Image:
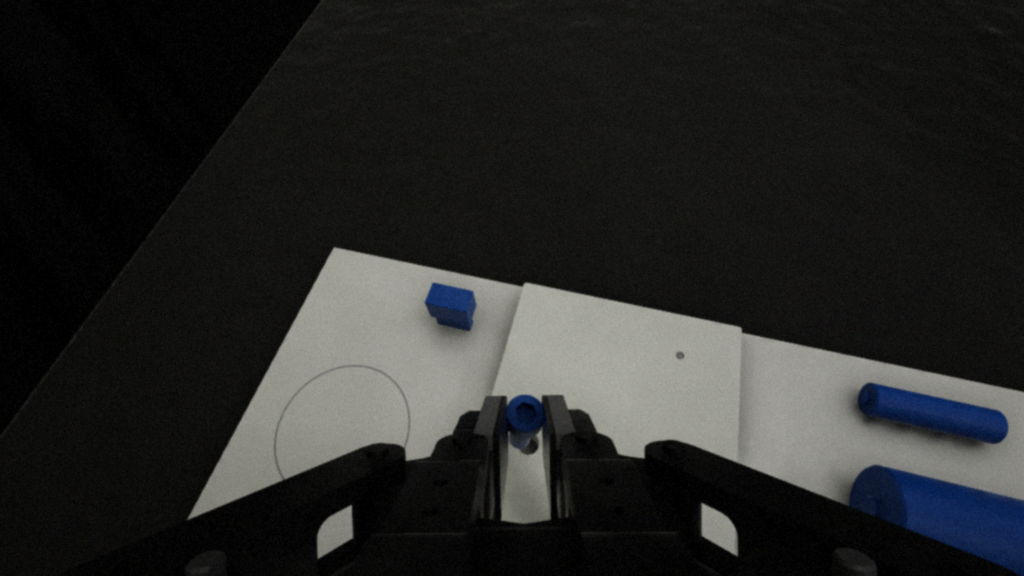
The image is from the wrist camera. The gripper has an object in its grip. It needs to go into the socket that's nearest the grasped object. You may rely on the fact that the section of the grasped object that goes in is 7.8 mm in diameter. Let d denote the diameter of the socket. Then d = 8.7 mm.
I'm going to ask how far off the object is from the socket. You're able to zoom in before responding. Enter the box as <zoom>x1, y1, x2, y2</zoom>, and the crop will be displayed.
<zoom>470, 390, 570, 490</zoom>
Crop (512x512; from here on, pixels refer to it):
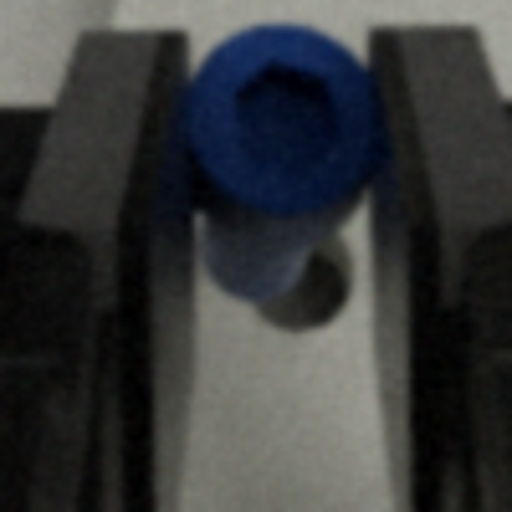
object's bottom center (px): x=252, y=247
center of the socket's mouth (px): x=297, y=273
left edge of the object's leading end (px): x=197, y=246
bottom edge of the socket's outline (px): x=298, y=330
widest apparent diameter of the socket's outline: 112 px
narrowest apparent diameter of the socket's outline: 107 px
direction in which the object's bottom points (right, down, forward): [-0.06, 0.57, 0.82]

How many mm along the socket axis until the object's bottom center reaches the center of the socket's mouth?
Unclear from nearly end-on: probably 15 to 37 mm. A side view would settle it.
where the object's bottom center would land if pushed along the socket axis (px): x=262, y=317
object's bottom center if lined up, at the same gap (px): x=292, y=198

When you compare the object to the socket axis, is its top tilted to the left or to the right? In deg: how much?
right, 6 deg

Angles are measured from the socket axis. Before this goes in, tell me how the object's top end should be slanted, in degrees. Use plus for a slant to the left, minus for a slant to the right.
+6°

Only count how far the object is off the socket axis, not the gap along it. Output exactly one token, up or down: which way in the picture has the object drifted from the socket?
down

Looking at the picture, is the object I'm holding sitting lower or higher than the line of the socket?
lower

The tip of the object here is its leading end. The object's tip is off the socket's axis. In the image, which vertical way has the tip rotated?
Down
